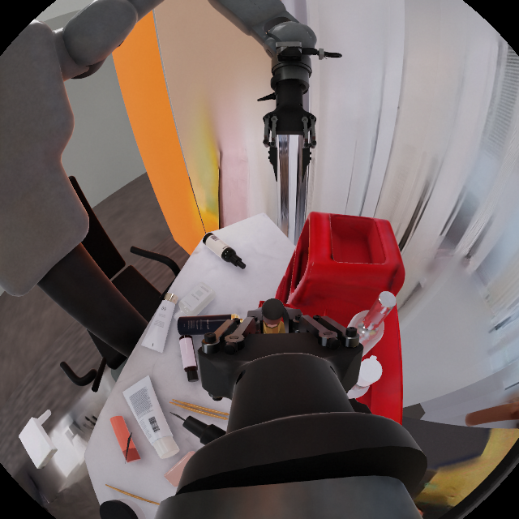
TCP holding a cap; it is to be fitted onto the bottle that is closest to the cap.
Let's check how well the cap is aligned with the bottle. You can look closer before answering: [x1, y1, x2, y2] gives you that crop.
[210, 250, 310, 350]
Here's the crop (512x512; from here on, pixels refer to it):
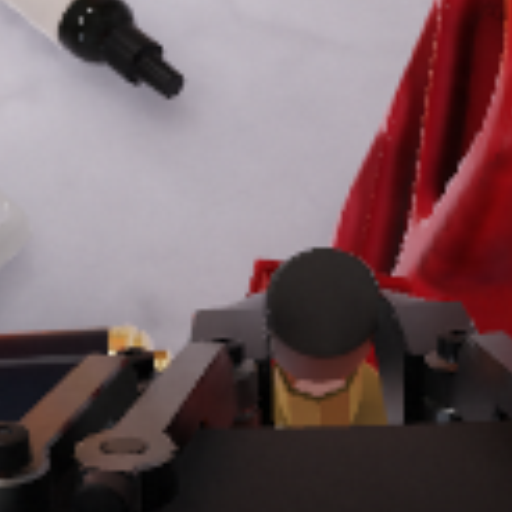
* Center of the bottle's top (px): (317, 364)
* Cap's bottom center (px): (319, 331)
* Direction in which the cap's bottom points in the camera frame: [0.02, 0.48, 0.88]
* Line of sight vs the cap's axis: 15 deg
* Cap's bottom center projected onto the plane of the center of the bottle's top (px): (320, 341)
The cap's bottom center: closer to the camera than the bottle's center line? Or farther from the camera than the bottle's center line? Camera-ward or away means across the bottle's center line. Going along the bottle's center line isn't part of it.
Farther
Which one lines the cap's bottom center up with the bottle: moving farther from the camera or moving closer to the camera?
Closer
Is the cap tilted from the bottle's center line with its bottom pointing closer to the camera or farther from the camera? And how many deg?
13 deg farther
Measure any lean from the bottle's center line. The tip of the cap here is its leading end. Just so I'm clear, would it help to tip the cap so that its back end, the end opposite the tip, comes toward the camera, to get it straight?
No
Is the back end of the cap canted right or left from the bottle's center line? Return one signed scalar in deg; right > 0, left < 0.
3
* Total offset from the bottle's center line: 0.005 m
